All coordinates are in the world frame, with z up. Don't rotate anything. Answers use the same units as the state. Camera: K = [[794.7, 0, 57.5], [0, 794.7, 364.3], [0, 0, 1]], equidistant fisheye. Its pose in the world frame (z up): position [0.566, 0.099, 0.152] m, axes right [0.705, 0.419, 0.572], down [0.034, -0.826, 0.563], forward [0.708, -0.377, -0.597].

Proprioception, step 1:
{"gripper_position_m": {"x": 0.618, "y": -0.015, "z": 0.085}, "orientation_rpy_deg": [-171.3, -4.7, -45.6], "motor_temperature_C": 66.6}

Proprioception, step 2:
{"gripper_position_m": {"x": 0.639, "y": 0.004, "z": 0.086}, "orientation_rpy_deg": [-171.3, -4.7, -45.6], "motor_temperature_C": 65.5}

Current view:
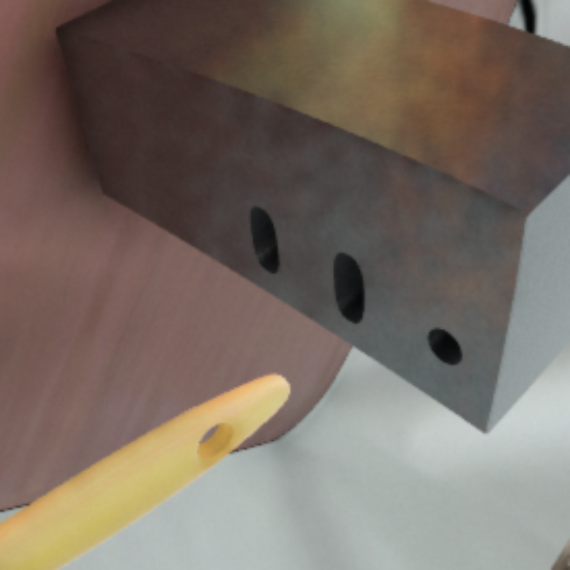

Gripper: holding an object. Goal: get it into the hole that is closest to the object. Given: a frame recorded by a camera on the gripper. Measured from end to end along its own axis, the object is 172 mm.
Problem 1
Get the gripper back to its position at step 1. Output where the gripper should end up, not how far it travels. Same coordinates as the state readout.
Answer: {"x": 0.618, "y": -0.015, "z": 0.085}

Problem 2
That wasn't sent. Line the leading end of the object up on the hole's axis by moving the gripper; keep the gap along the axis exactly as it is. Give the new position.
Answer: {"x": 0.637, "y": 0.006, "z": 0.081}

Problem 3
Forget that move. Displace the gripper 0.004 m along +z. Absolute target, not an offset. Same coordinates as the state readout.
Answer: {"x": 0.639, "y": 0.004, "z": 0.090}
